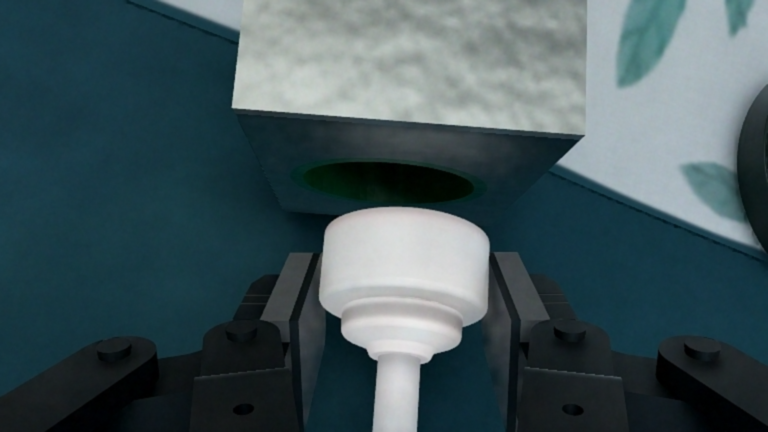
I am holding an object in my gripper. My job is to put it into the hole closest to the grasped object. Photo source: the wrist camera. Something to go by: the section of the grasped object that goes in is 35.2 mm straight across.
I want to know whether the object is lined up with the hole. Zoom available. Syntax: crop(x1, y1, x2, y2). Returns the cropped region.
crop(190, 52, 570, 432)
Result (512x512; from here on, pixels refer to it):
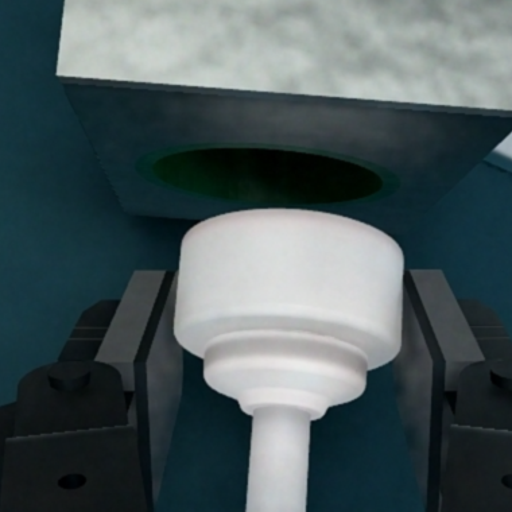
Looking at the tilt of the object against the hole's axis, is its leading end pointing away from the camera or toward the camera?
Away
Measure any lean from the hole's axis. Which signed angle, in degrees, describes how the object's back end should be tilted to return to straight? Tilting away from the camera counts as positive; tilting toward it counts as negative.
+12.7°
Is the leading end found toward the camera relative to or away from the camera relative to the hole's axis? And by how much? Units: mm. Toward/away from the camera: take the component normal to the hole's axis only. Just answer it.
0 mm
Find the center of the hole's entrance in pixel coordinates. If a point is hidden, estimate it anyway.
(267, 179)
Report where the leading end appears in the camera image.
(291, 253)
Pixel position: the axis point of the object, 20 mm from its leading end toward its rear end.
(284, 376)
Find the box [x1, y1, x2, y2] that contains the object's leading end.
[182, 206, 403, 290]
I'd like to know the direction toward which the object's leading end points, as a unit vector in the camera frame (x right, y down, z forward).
[0.07, -0.91, 0.40]
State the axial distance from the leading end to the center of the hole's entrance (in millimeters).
12 mm
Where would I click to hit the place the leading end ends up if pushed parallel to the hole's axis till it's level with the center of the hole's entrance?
(296, 180)
